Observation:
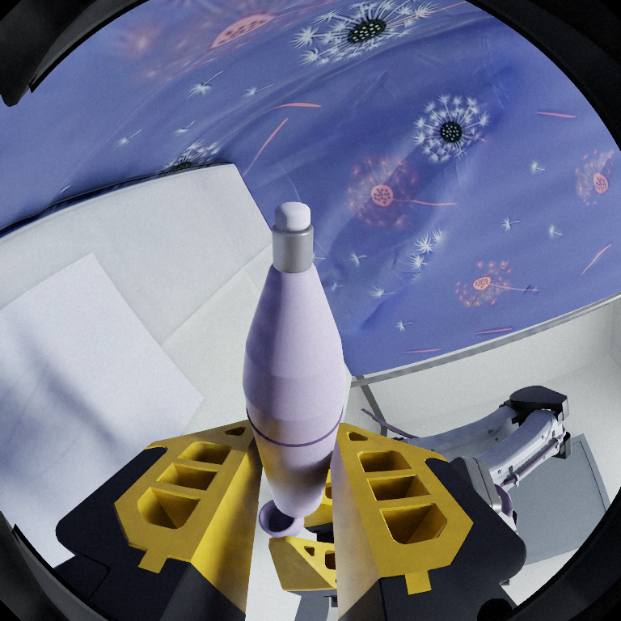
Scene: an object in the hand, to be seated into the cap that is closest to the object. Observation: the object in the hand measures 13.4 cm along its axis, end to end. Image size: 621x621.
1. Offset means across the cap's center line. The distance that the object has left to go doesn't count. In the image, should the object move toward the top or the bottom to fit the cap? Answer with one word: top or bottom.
bottom
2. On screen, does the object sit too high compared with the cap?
Yes
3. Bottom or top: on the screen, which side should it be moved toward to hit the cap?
bottom
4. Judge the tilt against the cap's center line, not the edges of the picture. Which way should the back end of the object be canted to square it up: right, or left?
It should be canted left.
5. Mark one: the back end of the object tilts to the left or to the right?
right
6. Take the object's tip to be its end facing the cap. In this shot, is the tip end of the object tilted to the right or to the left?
It's tilted to the left.
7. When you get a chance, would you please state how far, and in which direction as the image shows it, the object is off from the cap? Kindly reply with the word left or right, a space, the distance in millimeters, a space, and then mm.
right 11.9 mm
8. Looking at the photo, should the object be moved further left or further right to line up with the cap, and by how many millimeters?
Further left, 11.9 mm
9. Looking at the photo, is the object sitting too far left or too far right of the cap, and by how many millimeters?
Too far right, 11.9 mm
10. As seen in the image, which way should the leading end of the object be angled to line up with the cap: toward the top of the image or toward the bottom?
bottom
